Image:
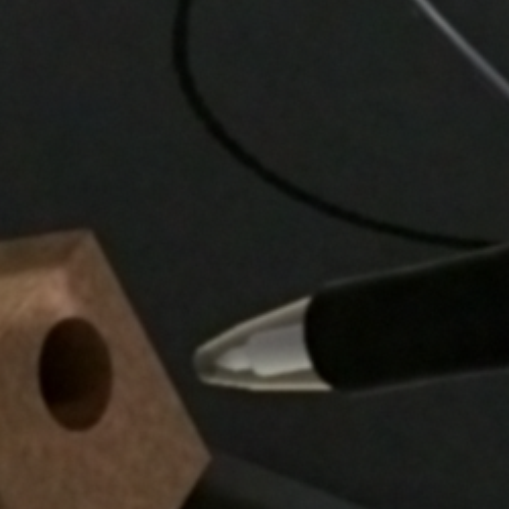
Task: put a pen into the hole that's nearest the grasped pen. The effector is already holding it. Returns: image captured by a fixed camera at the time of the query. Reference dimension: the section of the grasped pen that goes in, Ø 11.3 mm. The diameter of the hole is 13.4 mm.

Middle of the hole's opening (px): [76, 374]
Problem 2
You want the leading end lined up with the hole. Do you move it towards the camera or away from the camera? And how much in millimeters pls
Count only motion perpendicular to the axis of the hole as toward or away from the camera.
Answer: Away, 0.3 mm
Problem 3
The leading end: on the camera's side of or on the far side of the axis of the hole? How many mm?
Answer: Camera's side, 0.3 mm
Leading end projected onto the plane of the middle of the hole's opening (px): [74, 372]
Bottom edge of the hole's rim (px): [80, 432]
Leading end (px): [204, 364]
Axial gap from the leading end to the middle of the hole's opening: 18.3 mm
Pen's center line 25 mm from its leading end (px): [406, 326]
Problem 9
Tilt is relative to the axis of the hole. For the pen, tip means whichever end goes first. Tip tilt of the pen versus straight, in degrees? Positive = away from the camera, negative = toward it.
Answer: +5°
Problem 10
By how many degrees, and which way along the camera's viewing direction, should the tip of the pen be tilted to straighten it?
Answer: 5° toward the camera
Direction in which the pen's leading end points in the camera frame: [-0.64, 0.21, 0.74]
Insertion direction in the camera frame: [-0.72, 0.11, 0.68]
